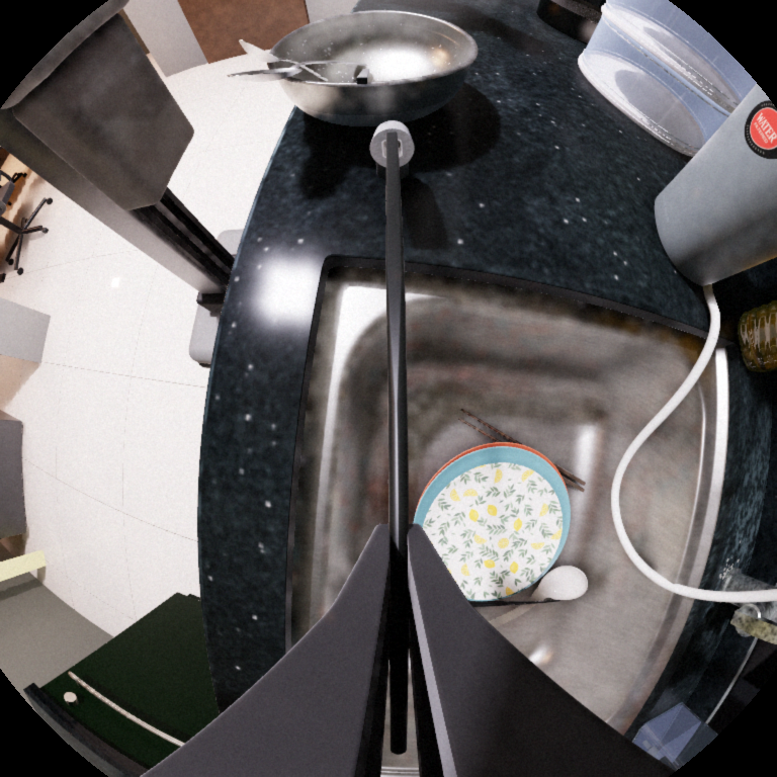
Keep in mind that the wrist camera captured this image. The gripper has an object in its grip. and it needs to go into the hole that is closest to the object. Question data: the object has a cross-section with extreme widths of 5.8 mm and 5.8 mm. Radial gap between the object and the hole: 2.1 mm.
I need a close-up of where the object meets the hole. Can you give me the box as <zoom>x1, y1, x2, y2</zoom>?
<zoom>340, 80, 450, 190</zoom>
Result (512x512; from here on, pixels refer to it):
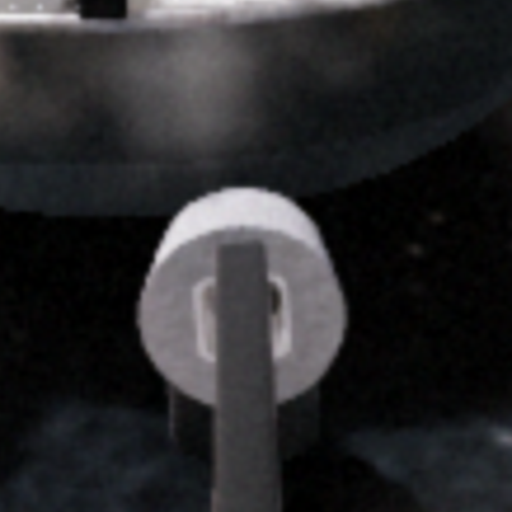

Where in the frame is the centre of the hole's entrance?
[242, 318]

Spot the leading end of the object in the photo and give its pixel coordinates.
[242, 261]

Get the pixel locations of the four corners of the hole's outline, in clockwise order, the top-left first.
[198, 284], [280, 279], [285, 352], [205, 357]

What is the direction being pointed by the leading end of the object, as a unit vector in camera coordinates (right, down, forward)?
[0.00, -0.92, 0.39]

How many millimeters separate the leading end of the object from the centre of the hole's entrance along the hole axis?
Unclear from nearly end-on: about 3 to 25 mm. A look from the side would help.

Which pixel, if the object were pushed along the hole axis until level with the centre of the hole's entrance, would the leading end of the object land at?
[242, 248]

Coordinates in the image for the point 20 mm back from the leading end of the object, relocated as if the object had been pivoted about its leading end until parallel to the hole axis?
[242, 285]

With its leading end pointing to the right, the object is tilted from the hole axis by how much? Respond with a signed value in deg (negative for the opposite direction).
-0.7

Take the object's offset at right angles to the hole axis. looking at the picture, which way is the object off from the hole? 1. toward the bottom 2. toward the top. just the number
2

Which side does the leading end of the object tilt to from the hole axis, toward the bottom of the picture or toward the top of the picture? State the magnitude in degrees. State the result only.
15.6 degrees up

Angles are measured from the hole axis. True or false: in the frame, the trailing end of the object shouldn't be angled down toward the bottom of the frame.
True

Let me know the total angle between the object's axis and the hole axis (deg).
15.6

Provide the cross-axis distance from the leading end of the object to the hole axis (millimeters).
9
